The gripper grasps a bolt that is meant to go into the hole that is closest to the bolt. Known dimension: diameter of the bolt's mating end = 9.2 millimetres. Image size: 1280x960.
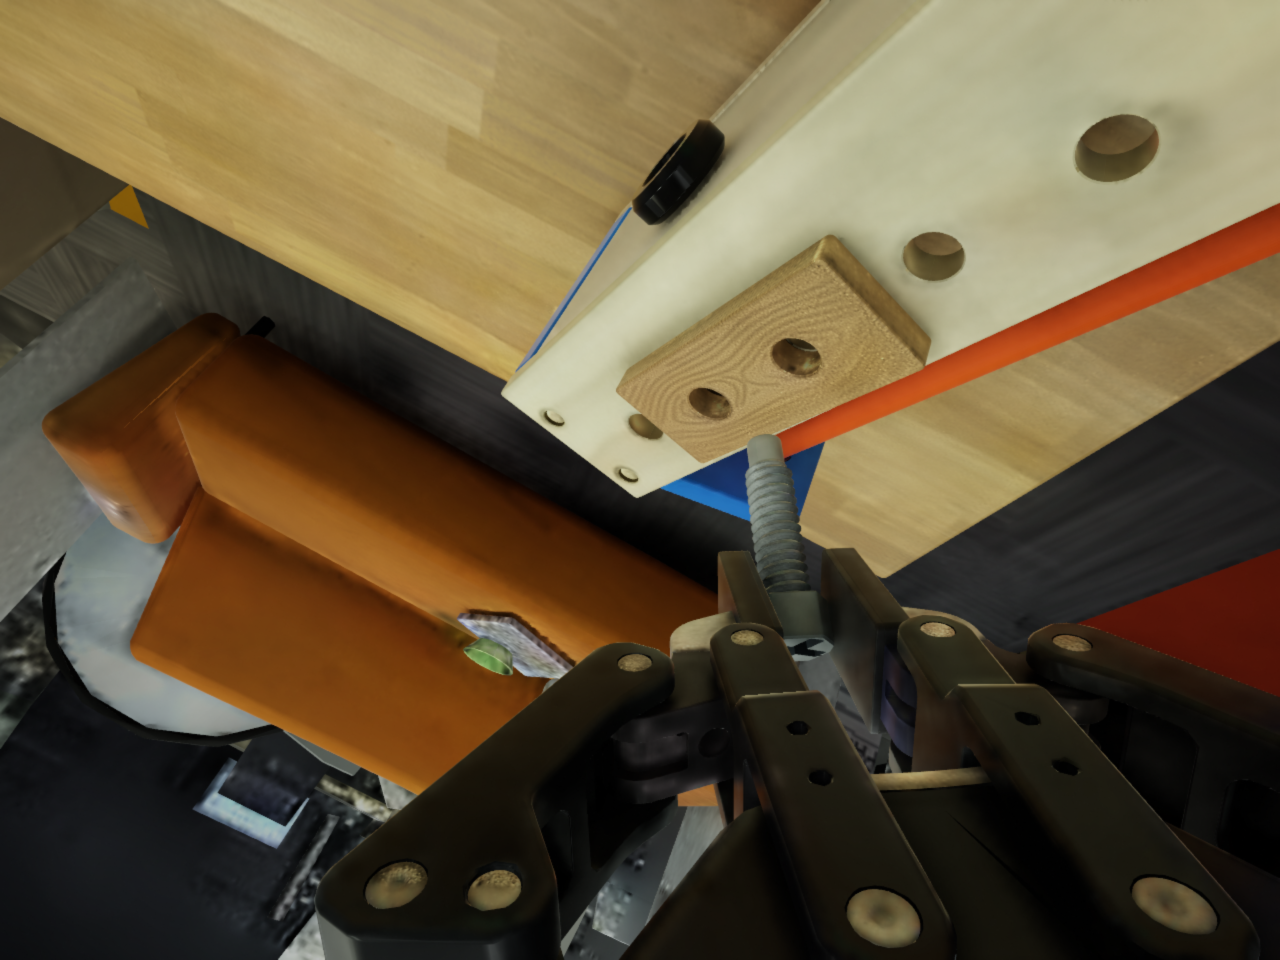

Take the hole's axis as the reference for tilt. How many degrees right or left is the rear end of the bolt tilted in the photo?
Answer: 25° right.
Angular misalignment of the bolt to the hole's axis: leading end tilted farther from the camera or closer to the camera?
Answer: Closer
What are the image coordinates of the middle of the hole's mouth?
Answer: [795, 358]
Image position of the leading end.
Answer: [763, 442]
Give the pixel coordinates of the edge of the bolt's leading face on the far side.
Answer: [759, 451]
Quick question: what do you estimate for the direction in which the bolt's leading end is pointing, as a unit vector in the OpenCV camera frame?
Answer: [-0.04, -0.86, 0.50]
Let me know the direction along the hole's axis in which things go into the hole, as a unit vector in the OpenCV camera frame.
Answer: [0.38, -0.77, 0.52]
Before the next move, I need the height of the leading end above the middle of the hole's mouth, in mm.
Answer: 29.6
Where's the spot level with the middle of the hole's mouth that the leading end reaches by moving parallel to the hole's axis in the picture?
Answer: [796, 359]
